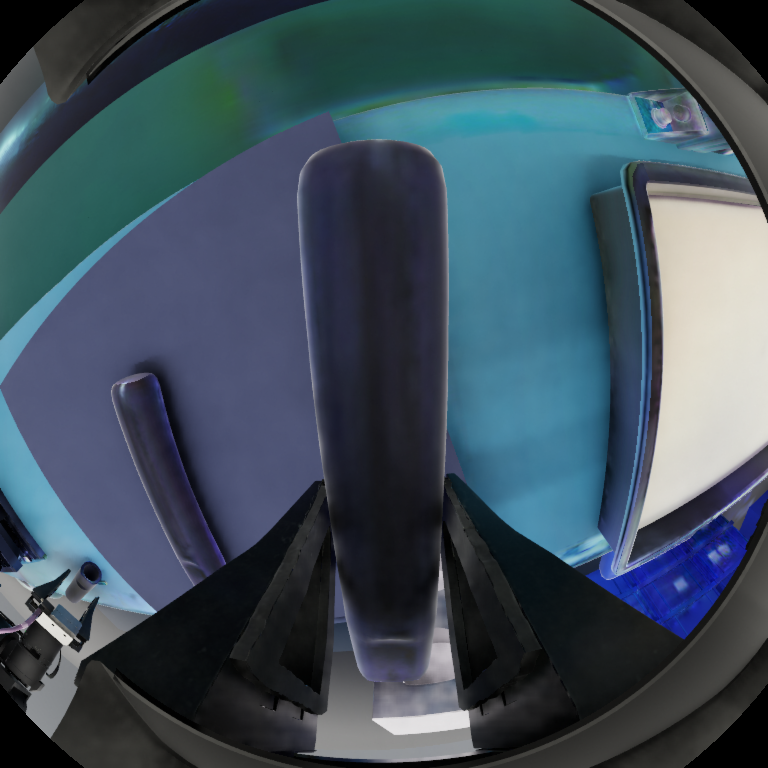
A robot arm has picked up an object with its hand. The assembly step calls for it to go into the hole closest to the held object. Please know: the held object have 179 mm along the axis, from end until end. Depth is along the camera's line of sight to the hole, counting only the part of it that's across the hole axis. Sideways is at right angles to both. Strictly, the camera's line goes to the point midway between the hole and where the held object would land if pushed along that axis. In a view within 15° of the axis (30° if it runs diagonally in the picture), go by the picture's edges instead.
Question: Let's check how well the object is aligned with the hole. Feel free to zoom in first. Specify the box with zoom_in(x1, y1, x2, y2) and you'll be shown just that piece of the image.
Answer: zoom_in(210, 410, 520, 720)
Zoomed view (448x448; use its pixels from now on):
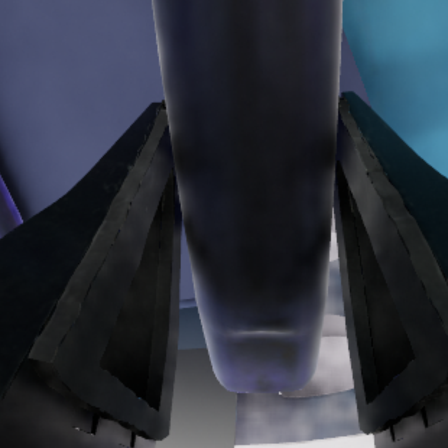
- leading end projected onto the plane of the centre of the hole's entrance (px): (270, 365)
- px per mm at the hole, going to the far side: 2.6
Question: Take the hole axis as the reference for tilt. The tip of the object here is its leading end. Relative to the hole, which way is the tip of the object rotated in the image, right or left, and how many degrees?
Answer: Left, 12.4 degrees
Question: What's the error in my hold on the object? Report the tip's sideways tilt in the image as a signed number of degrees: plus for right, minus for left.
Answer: -12.4°
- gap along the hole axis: 8 mm
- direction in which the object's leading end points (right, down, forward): [0.04, 0.95, 0.30]
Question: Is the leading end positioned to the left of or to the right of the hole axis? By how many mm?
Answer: 14 mm left
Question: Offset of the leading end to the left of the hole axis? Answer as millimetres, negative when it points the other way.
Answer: 14
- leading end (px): (265, 356)
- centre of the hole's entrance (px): (317, 357)
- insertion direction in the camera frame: [0.26, 0.91, 0.31]
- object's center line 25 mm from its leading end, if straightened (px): (243, 323)
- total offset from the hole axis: 15 mm
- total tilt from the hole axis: 12.8 degrees
